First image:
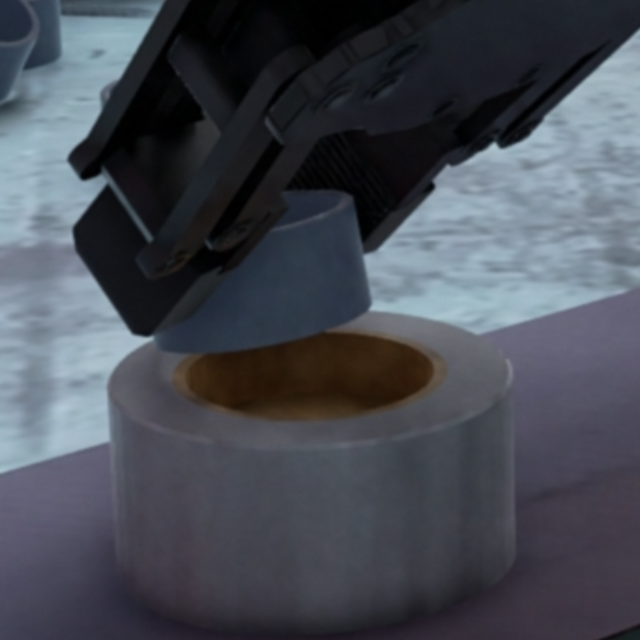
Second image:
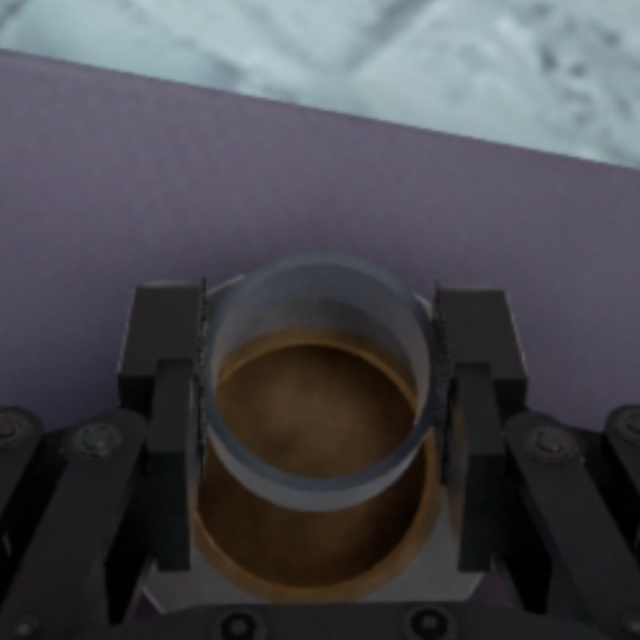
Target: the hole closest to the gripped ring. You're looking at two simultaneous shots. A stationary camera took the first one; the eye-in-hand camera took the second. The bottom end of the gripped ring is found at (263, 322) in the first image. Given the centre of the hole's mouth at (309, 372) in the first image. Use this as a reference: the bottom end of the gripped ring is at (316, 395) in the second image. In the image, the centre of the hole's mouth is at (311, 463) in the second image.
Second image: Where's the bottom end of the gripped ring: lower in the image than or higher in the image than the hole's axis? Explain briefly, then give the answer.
Leading end at (316, 395), hole at (311, 463)
Gap along the axis ≈ 5.1 mm
Pushed straight in, it lands at (315, 397)
Its miss has a component of 66.7 px toward the top of the picture
Scale that way ≈ 7.69 px/mm
Offset = 66.7 / 7.69 = 8.7 mm
So: Higher
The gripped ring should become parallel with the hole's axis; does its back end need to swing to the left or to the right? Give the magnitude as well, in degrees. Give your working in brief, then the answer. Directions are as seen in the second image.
Leading end at (316, 395)
10 mm back along its center line: (319, 376)
If it were straight, that would be at (321, 391)
The difference has a component of 1.4 px to the left
At about 8.12 px/mm, that's 1.4 / 8.12 = 0.2 mm
Its back end leans asin(0.2 / 10) = 1° that way, so its leading end points to the right
So: Right, 1°
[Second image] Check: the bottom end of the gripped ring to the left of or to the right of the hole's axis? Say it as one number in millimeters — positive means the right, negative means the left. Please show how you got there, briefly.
Leading end at (316, 395), hole at (311, 463)
Gap along the axis ≈ 5.1 mm
Pushed straight in, it lands at (315, 397)
Its miss has a component of 3.4 px to the right
Scale that way ≈ 7.52 px/mm
Offset = 3.4 / 7.52 = 0.5 mm
So: +0.5
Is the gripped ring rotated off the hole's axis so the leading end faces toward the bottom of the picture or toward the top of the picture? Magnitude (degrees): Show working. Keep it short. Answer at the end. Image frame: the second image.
Leading end at (316, 395)
10 mm back along its center line: (319, 376)
If it were straight, that would be at (321, 391)
The difference has a component of 15.5 px toward the top of the picture
At about 8.23 px/mm, that's 15.5 / 8.23 = 1.9 mm
Its back end leans asin(1.9 / 10) = 11° that way, so its leading end points toward the bottom of the picture
So: Down, 11°
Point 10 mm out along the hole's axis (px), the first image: (307, 300)
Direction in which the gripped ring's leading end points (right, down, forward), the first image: [0.18, 0.96, 0.22]
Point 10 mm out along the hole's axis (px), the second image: (314, 464)
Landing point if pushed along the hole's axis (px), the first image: (264, 358)
